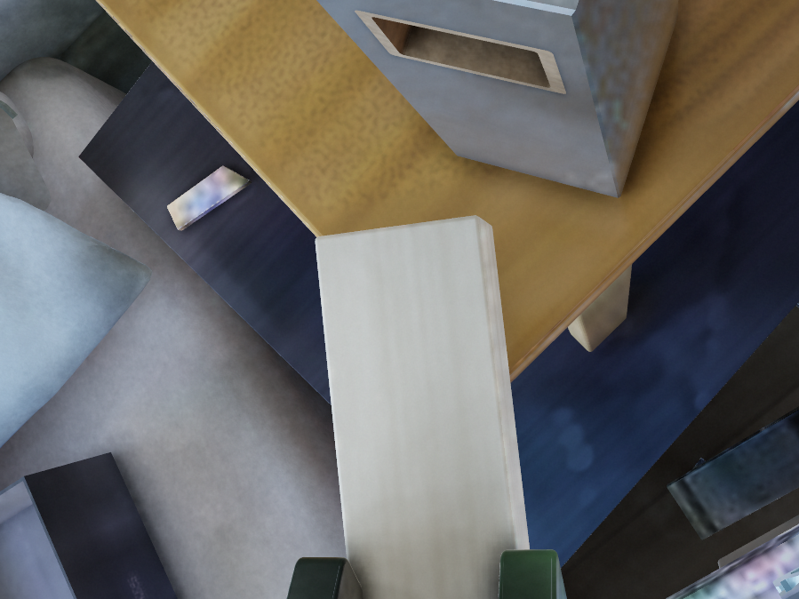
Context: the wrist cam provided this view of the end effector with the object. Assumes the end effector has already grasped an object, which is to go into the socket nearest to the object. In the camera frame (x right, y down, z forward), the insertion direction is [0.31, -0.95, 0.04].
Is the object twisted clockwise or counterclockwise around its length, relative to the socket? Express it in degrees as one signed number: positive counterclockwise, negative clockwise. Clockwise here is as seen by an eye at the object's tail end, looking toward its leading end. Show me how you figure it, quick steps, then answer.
Across its leading end, its midline runs from (328, 240) to (486, 219)
Matched to the socket, that would run from (330, 240) to (485, 218)
So it's rolled about 4° clockwise
Answer: -4
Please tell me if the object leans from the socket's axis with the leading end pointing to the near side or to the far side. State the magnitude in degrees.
far side, 3°
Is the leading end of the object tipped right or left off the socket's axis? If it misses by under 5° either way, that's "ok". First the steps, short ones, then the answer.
Leading end at (405, 230)
50 mm back along its center line: (442, 567)
If it were straight, that would be at (301, 548)
The difference has a component of 138.3 px right
At about 6.77 px/mm, that's 138.3 / 6.77 = 20.4 mm
Its tail end leans asin(20.4 / 50) = 24° that way, so its leading end points left
Answer: left
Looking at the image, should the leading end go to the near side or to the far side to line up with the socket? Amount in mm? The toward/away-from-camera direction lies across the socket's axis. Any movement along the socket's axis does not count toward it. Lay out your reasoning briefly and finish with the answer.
Leading end at (405, 230), socket at (462, 53)
Gap along the axis ≈ 27.7 mm
Pushed straight in, it lands at (461, 57)
Its miss has a component of 4.5 px to the far side
Scale that way ≈ 1.88 px/mm
Offset = 4.5 / 1.88 = 2.4 mm
Answer: near side, 2.4 mm
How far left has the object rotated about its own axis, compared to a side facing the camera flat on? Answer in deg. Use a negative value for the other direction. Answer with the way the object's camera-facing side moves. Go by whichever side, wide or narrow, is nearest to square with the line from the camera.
12
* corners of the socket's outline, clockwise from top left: (370, 16), (537, 52), (551, 88), (400, 54)
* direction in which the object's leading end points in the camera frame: [-0.11, -0.99, 0.08]
